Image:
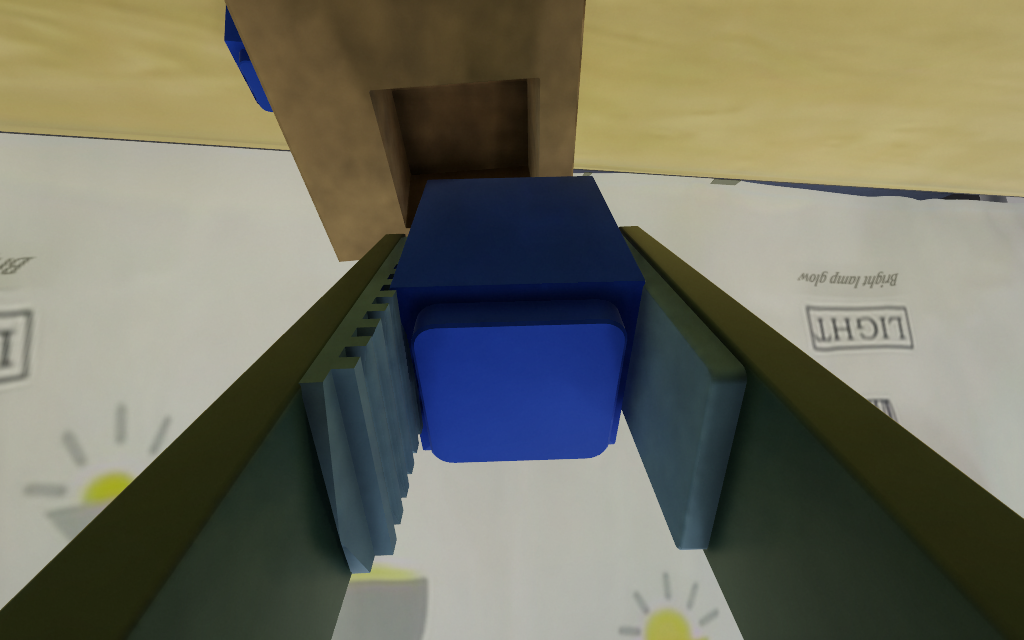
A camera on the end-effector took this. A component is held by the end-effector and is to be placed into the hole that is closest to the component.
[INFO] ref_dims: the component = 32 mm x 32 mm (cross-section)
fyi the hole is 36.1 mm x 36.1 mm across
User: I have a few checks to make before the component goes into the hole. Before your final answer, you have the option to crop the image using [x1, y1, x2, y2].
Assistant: [280, 0, 810, 530]
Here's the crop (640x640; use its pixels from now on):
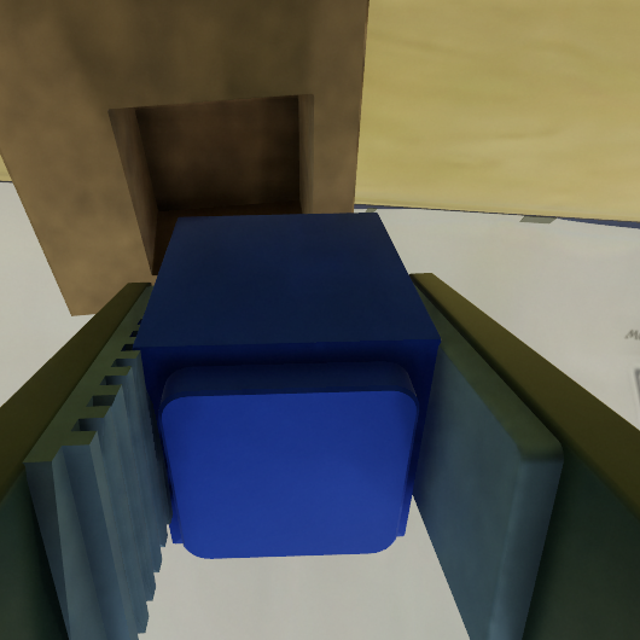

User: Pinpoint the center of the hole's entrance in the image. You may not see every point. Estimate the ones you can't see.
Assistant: [223, 195]

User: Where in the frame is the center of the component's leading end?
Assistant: [279, 303]

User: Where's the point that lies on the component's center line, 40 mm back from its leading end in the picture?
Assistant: [288, 464]

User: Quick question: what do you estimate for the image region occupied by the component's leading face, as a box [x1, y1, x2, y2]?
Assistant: [177, 211, 378, 380]

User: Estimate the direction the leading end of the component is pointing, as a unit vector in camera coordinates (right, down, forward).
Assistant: [-0.03, -0.59, 0.80]

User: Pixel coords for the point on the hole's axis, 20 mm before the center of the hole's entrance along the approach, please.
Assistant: [225, 256]

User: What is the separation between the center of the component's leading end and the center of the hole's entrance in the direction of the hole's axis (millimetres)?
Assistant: 27 mm

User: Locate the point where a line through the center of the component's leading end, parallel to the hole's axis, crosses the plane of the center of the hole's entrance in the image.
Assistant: [268, 219]

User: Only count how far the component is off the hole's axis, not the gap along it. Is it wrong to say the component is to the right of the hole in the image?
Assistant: No

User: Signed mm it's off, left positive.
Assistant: -9 mm

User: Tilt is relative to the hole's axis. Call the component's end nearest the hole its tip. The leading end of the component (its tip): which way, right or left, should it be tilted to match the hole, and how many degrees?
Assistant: Left, 2.9°

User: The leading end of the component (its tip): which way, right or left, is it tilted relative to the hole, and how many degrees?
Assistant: Right, 2.9°

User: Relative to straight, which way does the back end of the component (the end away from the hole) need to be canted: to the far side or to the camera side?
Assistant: Far side

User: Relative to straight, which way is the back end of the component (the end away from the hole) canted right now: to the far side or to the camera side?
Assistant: Camera side

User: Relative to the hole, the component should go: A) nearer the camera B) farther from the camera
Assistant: A

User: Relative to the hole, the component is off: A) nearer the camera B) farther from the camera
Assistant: B

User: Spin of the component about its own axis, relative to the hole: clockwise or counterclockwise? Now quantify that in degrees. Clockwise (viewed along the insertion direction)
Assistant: clockwise, 2.0 deg

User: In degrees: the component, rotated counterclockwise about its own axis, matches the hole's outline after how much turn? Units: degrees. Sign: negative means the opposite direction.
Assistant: 2.0

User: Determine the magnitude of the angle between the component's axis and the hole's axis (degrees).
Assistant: 13.5 deg
